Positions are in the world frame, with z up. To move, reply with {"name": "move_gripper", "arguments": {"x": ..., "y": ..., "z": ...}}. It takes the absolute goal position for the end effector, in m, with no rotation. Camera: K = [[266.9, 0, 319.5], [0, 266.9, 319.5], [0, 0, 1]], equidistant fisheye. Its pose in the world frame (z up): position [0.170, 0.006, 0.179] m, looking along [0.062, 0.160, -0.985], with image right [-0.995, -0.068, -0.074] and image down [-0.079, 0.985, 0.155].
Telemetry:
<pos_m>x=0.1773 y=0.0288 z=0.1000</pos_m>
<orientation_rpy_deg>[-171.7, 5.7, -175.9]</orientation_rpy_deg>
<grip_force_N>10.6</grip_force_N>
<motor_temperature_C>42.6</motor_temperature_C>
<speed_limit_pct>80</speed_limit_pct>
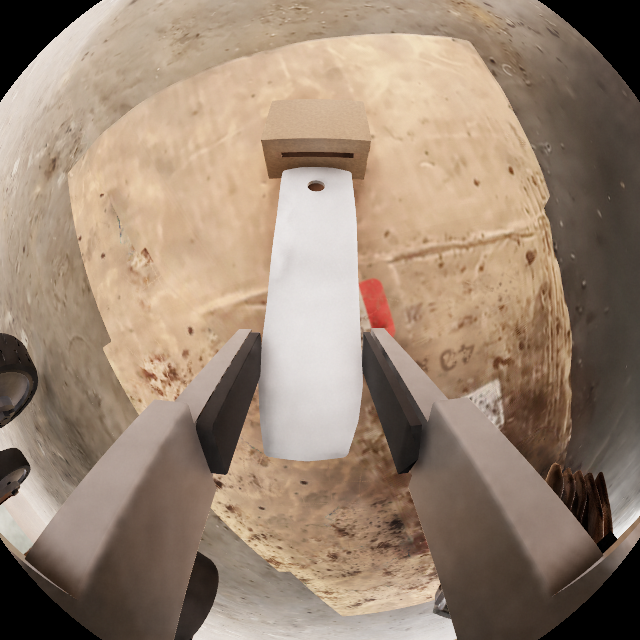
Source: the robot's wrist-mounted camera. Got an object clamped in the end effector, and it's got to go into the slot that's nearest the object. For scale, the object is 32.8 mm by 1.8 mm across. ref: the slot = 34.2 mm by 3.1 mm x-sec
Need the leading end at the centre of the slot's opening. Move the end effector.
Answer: {"name": "move_gripper", "arguments": {"x": 0.1775, "y": 0.0234, "z": 0.1050}}
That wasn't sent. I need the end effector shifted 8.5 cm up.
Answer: {"name": "move_gripper", "arguments": {"x": 0.1773, "y": 0.0288, "z": 0.1850}}
